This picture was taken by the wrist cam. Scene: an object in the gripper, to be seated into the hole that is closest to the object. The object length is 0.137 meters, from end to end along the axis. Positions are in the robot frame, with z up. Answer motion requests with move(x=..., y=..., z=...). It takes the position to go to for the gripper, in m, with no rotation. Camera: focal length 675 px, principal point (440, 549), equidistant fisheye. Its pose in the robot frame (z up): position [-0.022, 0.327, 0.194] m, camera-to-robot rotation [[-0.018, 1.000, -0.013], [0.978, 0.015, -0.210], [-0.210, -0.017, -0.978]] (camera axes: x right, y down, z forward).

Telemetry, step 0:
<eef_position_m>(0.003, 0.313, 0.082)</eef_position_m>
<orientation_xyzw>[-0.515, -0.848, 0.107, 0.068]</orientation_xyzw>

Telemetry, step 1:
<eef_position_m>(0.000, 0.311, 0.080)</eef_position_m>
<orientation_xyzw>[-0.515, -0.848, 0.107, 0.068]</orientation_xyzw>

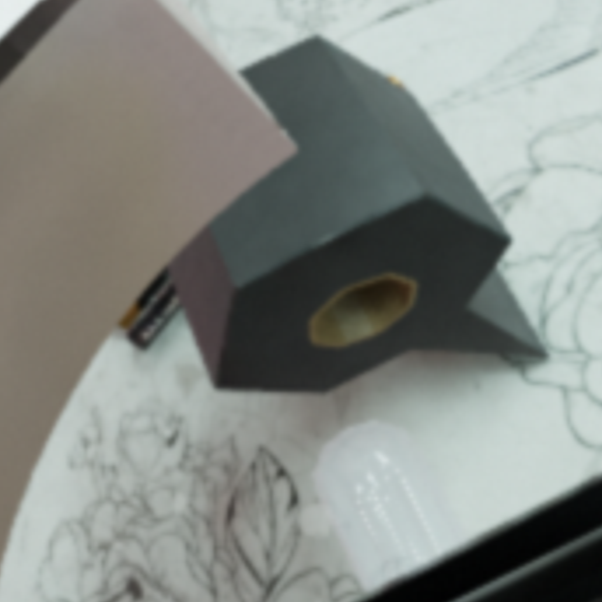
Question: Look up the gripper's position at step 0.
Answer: (0.003, 0.313, 0.082)
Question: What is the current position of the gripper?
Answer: (0.000, 0.311, 0.080)
